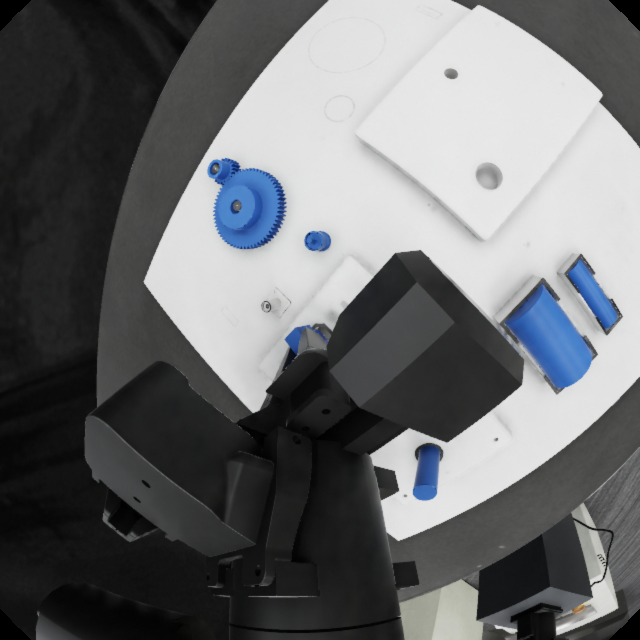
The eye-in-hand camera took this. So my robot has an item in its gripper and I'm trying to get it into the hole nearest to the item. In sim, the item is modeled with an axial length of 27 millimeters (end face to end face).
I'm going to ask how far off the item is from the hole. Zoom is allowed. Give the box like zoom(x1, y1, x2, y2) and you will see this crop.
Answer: zoom(260, 290, 360, 390)
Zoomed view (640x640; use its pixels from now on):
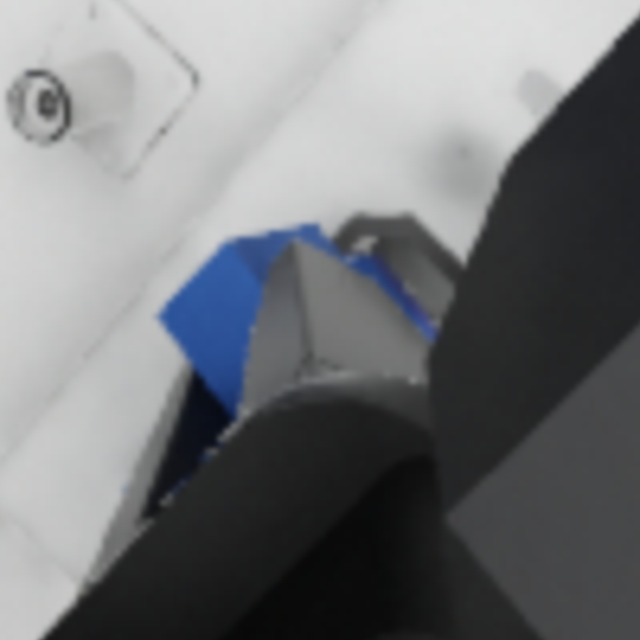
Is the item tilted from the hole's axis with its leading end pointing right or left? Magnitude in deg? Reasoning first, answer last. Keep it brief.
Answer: Leading end at (391, 320)
10 mm back along its center line: (342, 335)
If it were straight, that would be at (355, 348)
The difference has a component of 13.3 px left
At about 9.03 px/mm, that's 13.3 / 9.03 = 1.5 mm
Its rear end leans asin(1.5 / 10) = 9° that way, so its leading end points right
So: 9° right
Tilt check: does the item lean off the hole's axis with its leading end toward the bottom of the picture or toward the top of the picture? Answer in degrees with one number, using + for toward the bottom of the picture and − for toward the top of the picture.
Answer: 7
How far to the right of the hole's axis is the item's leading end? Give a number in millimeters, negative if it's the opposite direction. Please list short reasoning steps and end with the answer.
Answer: Leading end at (391, 320), hole at (415, 304)
Gap along the axis ≈ 3.5 mm
Pushed straight in, it lands at (402, 311)
Its miss has a component of 12.9 px left
Scale that way ≈ 8.63 px/mm
Offset = 12.9 / 8.63 = 1.5 mm
So: -1.5
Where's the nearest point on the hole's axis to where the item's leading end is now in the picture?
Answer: (404, 313)
